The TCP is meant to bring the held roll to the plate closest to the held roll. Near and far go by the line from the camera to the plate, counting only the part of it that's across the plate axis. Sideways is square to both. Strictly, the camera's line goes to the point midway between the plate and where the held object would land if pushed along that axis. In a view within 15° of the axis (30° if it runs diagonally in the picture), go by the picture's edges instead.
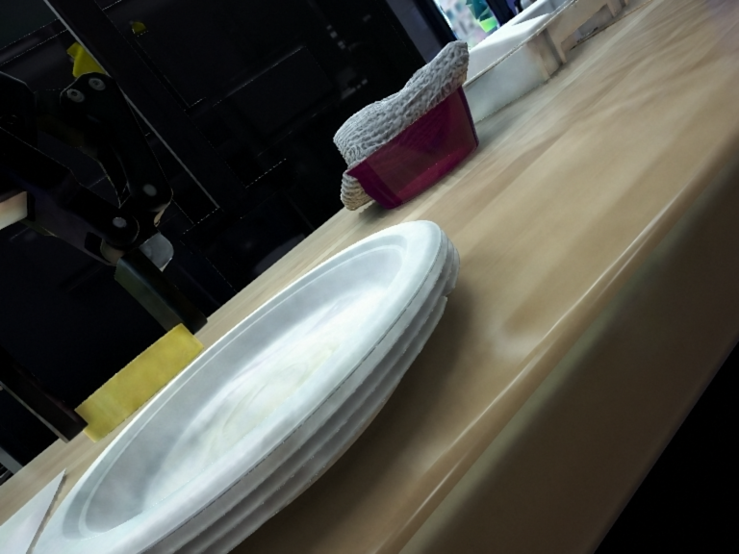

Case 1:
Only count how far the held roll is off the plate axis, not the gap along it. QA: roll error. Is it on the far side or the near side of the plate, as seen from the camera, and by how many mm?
Far side, 24.9 mm

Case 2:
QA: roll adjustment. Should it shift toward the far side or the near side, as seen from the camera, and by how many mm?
Near side, 24.9 mm

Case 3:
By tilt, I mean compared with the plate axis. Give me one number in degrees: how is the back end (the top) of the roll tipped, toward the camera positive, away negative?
-5.1°

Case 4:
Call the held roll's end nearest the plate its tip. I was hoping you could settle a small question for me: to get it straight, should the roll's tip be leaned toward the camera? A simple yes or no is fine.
No

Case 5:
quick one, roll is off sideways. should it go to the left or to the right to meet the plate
to the right
